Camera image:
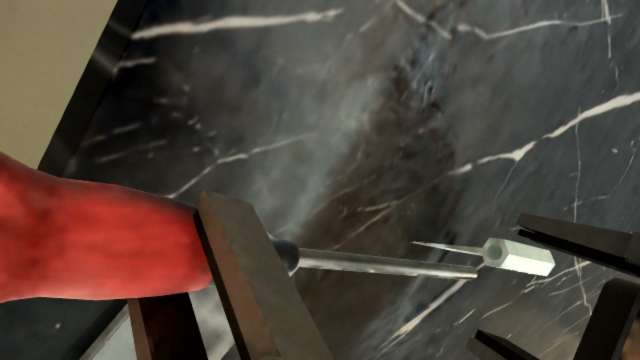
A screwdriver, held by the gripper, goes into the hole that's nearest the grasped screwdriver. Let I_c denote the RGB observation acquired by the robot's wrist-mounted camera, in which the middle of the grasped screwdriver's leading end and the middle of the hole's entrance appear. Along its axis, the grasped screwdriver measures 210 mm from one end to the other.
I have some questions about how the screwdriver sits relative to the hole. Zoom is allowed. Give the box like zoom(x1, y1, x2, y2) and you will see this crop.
zoom(420, 230, 530, 340)
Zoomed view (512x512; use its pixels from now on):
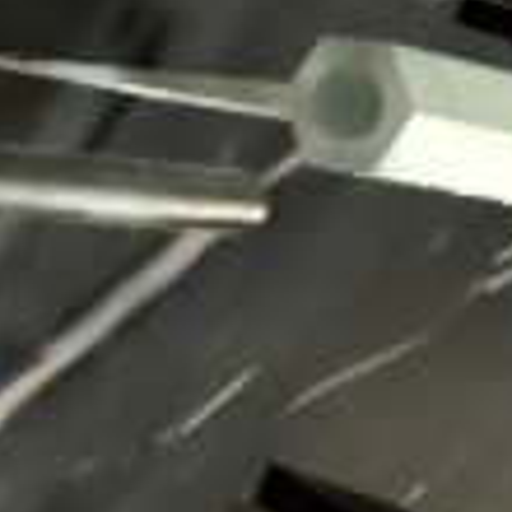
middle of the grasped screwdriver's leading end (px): (243, 202)
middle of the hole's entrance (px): (346, 104)
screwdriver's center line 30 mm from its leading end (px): (41, 183)
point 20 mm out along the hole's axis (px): (219, 76)
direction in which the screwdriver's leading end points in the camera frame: [0.69, 0.16, 0.70]
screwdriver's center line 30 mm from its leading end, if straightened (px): (29, 167)
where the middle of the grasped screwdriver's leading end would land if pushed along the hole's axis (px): (314, 214)

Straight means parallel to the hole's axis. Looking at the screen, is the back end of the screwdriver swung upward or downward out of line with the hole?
downward

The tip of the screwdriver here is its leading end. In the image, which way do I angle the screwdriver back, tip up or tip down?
Tip down

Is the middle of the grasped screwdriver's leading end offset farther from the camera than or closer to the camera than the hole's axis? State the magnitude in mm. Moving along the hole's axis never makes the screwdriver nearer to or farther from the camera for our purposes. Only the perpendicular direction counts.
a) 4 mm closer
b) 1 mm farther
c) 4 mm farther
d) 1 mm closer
b

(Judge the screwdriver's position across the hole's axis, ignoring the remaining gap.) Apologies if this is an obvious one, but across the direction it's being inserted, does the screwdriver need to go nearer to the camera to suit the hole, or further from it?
nearer

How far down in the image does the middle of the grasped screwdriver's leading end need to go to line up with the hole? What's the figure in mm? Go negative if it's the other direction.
-10

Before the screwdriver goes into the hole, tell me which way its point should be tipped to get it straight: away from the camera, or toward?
Toward

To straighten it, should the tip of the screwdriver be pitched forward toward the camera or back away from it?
The tip should be pitched forward toward the camera.
